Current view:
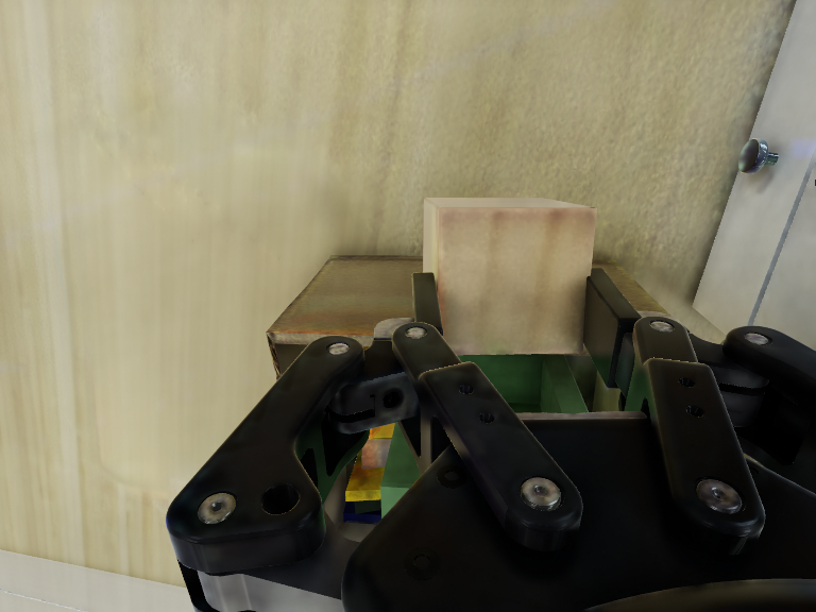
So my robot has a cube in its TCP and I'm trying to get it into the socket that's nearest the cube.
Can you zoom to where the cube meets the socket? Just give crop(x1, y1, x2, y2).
crop(320, 140, 760, 580)
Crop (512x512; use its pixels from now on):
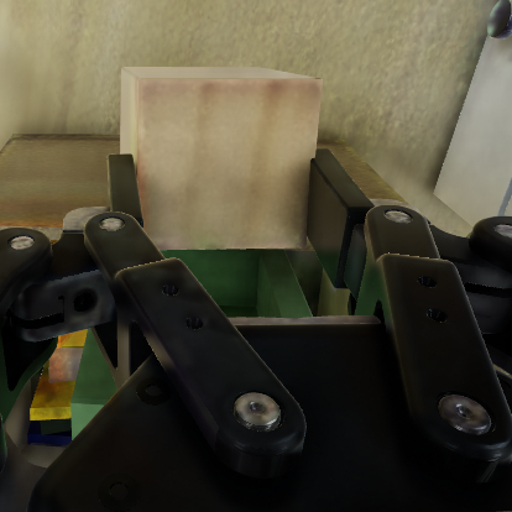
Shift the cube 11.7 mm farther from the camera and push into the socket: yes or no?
No. Tilt the cube's tail end 5 degrees closer to the camera, pivoting on its leading end. Roll it 9 degrees clockwise, as seen from its tail end. Then make that move, and slide it straight in.
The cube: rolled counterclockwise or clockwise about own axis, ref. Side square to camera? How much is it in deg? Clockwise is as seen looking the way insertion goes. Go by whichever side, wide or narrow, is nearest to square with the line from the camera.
Counterclockwise, 13 degrees
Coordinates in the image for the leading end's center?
[201, 221]
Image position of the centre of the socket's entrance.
[199, 282]
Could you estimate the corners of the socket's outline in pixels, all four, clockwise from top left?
[133, 248], [260, 252], [285, 327], [123, 320]
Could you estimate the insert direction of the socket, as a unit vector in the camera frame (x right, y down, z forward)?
[0.01, 0.94, 0.33]
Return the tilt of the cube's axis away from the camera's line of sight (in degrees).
73 degrees
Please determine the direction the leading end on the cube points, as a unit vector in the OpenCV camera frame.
[0.00, 0.97, 0.26]
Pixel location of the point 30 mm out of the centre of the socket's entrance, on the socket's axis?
[202, 201]
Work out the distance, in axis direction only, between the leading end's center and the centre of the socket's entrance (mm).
27.7 mm
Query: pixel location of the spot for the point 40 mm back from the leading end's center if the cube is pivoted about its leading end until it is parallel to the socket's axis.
[207, 94]
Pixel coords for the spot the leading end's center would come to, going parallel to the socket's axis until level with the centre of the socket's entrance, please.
[198, 299]
